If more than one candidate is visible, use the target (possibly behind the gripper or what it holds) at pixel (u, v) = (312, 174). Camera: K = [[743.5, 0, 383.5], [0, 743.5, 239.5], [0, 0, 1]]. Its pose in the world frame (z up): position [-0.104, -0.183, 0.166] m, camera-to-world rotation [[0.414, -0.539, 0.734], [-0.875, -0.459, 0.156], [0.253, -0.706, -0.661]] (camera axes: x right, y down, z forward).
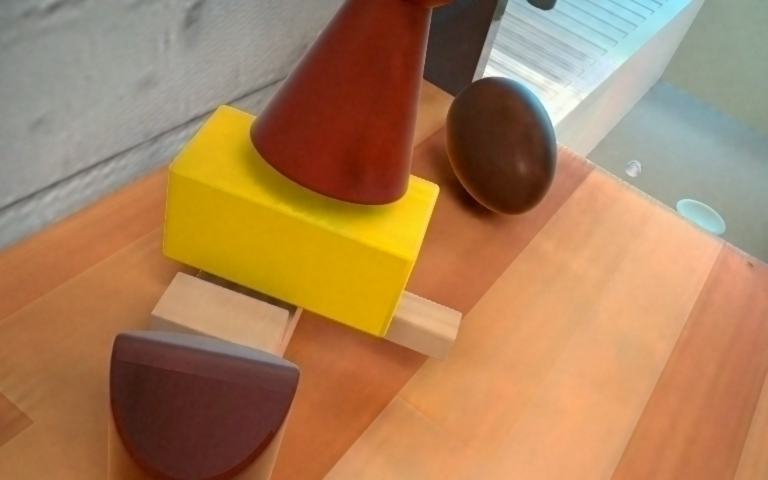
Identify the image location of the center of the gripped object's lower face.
(329,160)
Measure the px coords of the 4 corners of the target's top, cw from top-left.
(221,101), (442,183), (417,259), (166,164)
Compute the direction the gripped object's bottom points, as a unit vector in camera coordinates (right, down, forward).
[-0.38, 0.80, 0.46]
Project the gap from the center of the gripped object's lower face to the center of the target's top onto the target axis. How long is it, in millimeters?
5.5 mm
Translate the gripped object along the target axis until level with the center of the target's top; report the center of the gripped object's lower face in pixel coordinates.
(324,178)
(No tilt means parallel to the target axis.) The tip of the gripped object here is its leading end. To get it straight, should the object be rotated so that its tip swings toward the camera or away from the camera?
Away from the camera
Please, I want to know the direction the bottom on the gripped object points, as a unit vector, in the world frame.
[-0.25, 0.03, -0.97]
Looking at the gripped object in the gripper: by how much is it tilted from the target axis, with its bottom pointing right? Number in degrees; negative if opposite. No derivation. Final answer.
-7
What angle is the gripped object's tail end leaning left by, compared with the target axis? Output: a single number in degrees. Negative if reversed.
-7
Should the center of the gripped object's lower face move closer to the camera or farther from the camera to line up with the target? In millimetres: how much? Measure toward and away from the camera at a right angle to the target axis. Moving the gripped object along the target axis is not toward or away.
0.0 mm
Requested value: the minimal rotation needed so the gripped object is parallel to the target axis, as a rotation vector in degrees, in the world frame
[-2, -14, 0]
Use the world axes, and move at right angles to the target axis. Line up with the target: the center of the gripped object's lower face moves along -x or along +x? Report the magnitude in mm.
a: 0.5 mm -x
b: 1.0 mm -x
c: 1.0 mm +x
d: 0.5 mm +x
b
